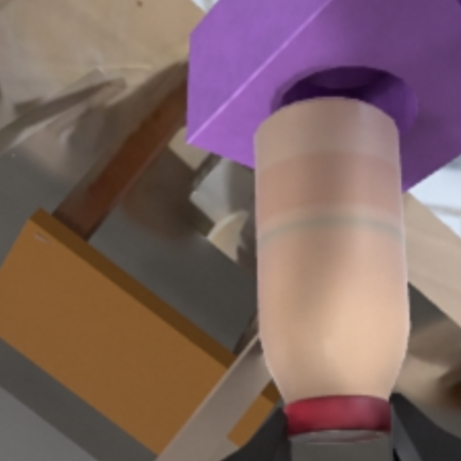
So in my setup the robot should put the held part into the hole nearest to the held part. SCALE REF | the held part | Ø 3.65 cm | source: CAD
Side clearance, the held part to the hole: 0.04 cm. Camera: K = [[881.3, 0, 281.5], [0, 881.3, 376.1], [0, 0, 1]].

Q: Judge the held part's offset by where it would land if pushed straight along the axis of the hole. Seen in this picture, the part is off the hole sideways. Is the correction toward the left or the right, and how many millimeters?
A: Toward the right, 6.0 mm

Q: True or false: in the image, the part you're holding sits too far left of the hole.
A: True

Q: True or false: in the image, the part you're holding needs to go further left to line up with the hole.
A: False

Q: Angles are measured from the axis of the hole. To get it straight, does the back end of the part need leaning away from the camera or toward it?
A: Toward the camera

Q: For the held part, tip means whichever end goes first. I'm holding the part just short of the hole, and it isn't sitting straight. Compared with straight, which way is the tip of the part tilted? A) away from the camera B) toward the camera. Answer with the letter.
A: B

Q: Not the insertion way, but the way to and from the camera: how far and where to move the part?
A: 5.4 mm farther from the camera

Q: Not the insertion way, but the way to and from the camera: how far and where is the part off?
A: 5.4 mm too close to the camera

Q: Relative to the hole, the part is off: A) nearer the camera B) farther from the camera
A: A
